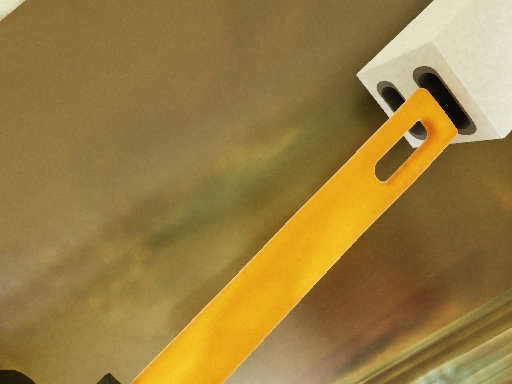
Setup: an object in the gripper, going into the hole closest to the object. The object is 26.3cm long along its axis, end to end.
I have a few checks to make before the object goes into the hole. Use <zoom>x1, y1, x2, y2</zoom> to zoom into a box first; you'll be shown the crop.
<zoom>232, 0, 512, 280</zoom>
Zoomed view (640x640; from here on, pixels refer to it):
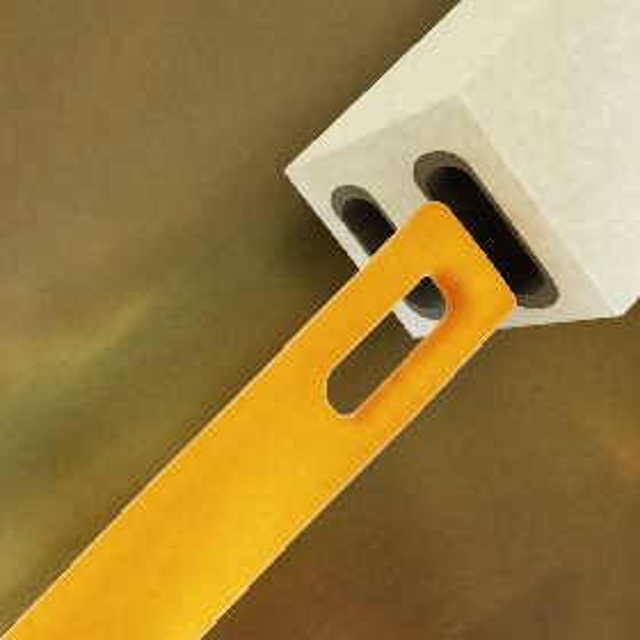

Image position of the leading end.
(475, 250)

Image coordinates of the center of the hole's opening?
(484, 232)

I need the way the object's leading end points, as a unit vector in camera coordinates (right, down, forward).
[0.70, -0.69, 0.19]

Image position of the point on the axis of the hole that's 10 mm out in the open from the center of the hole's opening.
(441, 276)

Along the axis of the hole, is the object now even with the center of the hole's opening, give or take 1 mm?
no

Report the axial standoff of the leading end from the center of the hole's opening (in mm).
5

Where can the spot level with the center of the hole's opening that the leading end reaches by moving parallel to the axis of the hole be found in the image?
(497, 226)

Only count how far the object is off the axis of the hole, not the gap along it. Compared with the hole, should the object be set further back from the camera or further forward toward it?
Further back

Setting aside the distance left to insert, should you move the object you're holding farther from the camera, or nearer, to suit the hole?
Farther
